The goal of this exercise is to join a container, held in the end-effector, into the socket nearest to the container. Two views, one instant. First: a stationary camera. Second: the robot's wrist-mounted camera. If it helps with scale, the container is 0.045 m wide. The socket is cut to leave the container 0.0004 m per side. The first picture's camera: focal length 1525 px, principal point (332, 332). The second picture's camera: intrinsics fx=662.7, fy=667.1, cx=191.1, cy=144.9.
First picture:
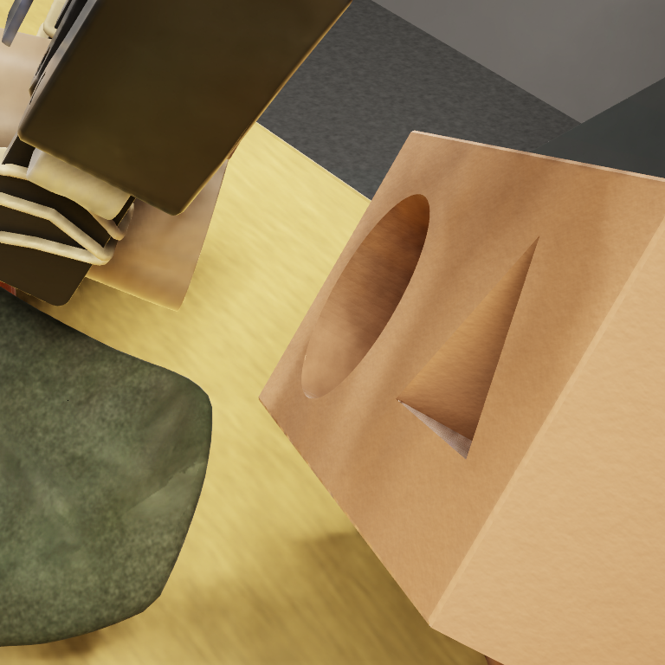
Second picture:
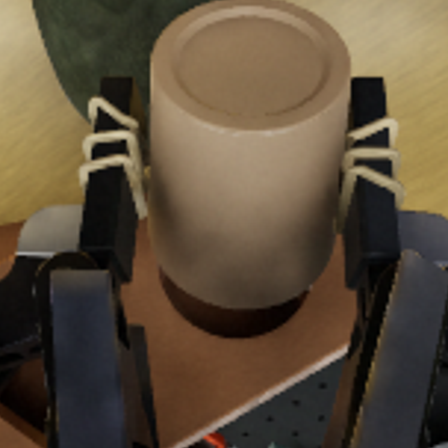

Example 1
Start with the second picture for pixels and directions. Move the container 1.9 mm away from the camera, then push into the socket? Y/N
No. Swing the container's rear end 3° right and 14° towards the camera, pivoting on its leading end. Then make that move, and push it straight in.

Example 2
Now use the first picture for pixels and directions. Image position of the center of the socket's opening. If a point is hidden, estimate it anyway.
(363, 295)

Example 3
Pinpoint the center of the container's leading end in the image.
(211, 198)

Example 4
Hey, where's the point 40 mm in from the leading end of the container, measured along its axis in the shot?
(6, 135)

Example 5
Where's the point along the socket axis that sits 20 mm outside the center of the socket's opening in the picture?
(277, 246)

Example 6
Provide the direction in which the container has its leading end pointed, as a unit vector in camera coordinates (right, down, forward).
[0.95, 0.28, 0.15]

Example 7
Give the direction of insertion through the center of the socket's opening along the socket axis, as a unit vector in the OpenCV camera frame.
[0.84, 0.47, 0.27]

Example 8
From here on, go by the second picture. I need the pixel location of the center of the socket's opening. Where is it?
(235, 257)

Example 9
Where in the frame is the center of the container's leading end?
(241, 223)

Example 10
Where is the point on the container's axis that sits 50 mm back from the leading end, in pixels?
(249, 72)

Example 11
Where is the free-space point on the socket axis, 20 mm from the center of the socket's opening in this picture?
(238, 236)

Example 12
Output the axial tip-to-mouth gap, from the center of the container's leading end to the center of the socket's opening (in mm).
36.0 mm

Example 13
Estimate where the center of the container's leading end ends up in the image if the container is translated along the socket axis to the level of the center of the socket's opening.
(235, 264)

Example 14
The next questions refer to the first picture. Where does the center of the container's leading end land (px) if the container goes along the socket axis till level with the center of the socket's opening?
(368, 288)

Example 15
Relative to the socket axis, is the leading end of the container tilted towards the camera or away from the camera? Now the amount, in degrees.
Towards, 7°

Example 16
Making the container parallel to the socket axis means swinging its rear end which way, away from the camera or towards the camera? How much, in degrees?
Towards, 7°
